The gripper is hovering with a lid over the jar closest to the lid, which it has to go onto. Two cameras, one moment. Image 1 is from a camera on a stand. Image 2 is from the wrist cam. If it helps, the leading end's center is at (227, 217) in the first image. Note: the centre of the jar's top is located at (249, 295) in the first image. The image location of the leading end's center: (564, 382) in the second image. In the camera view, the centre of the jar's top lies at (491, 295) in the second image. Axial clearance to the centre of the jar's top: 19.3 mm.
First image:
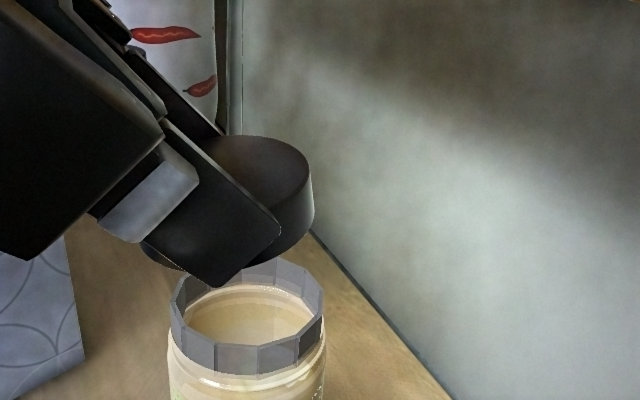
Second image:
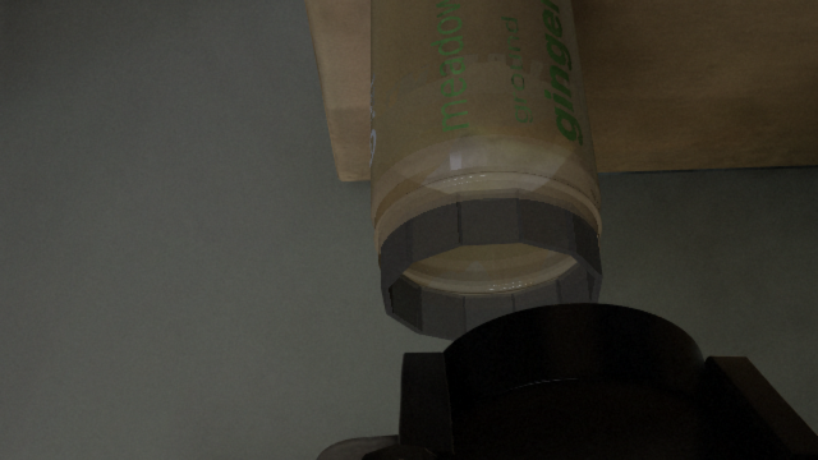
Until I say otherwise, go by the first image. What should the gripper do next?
Swing the lid's rear end 8 deg right and 3 deg to the far side, pivoting on its leading end. Shift the lid 6.2 mm right and 10.4 mm to the near side. Then slide it straight on.
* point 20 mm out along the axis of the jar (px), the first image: (250, 234)
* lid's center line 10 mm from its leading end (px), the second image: (570, 432)
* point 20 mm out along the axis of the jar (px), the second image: (498, 393)
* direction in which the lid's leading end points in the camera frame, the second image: [0.00, -0.76, 0.65]
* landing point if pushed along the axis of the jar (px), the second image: (554, 287)
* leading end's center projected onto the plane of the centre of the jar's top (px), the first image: (227, 273)
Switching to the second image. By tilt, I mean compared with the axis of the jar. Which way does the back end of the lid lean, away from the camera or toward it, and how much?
Toward the camera, 9 degrees.
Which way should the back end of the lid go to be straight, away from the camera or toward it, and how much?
Away from the camera, 9 degrees.
